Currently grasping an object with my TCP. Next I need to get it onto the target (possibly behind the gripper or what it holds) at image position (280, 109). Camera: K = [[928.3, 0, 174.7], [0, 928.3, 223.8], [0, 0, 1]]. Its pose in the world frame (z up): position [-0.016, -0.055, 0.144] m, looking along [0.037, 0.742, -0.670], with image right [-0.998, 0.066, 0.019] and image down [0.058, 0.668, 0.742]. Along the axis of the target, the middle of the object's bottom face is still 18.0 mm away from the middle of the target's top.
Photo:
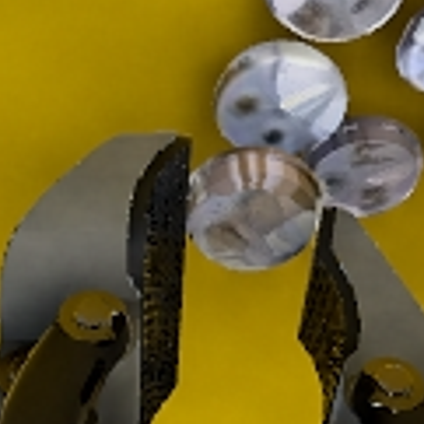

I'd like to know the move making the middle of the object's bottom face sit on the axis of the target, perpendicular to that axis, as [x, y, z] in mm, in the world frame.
[-7.1, -6.3, 0.0]
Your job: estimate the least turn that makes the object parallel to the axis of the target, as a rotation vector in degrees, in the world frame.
[-9, 0, 0]
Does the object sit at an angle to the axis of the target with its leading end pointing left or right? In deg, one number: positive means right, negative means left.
-1
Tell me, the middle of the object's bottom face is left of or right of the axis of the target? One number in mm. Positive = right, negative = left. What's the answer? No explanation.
-8
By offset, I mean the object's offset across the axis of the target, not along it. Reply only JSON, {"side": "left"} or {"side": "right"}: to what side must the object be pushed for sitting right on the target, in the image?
{"side": "right"}
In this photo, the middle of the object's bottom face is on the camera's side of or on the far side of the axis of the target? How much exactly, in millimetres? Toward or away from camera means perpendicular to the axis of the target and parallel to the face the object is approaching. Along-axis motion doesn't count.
far side, 6 mm
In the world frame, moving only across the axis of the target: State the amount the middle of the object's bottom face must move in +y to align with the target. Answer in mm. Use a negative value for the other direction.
-6
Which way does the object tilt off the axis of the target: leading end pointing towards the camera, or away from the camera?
away
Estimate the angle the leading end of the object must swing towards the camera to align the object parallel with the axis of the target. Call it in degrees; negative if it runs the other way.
9
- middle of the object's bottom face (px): (250, 201)
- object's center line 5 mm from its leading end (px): (252, 218)
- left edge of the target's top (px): (213, 118)
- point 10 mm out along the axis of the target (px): (285, 144)
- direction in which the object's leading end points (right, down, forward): [-0.01, -0.63, 0.78]
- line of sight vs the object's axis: 38°
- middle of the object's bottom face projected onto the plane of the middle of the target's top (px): (244, 135)
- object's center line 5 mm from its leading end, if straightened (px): (252, 221)
